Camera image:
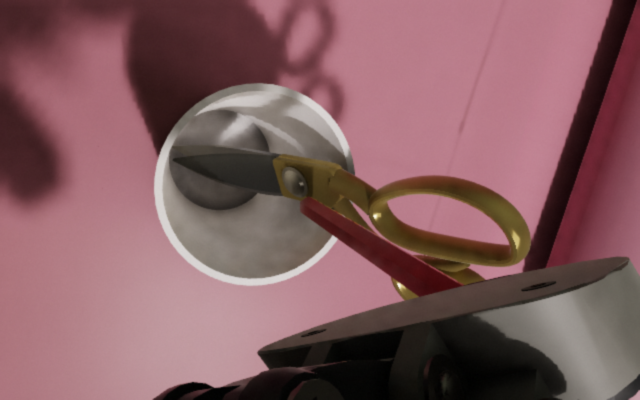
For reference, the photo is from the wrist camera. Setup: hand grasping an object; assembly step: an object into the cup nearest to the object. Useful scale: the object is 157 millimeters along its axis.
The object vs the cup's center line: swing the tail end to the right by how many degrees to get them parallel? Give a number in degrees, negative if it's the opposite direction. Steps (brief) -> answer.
Leading end at [308, 206]
50 mm back along its center line: [349, 232]
If it were straight, that would be at [351, 233]
The difference has a component of 2.3 px to the left
At about 2.79 px/mm, that's 2.3 / 2.79 = 0.8 mm
Its tail end leans asin(0.8 / 50) = 1° that way, so its leading end points to the right
So: 1
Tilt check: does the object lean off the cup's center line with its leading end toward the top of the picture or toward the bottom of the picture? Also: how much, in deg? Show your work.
Leading end at [308, 206]
50 mm back along its center line: [349, 232]
If it were straight, that would be at [351, 233]
The difference has a component of 1.1 px toward the top of the picture
At about 2.89 px/mm, that's 1.1 / 2.89 = 0.4 mm
Its tail end leans asin(0.4 / 50) = 0° that way
So: 0°
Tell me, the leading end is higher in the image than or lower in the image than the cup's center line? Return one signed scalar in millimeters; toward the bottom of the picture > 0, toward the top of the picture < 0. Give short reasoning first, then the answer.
Leading end at [308, 206], cup at [260, 187]
Gap along the axis ≈ 0.9 mm
Pushed straight in, it lands at [308, 205]
Its miss has a component of 21.5 px toward the bottom of the picture
Scale that way ≈ 2.38 px/mm
Offset = 21.5 / 2.38 = 9.0 mm
So: 9.0
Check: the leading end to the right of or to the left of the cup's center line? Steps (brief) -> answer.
Leading end at [308, 206], cup at [260, 187]
Gap along the axis ≈ 0.9 mm
Pushed straight in, it lands at [308, 205]
Its miss has a component of 48.0 px to the right
Scale that way ≈ 2.35 px/mm
Offset = 48.0 / 2.35 = 20.4 mm
So: Right
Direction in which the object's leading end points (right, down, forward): [-0.29, -0.16, 0.94]
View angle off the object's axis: 19°
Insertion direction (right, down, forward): [-0.30, -0.17, 0.94]
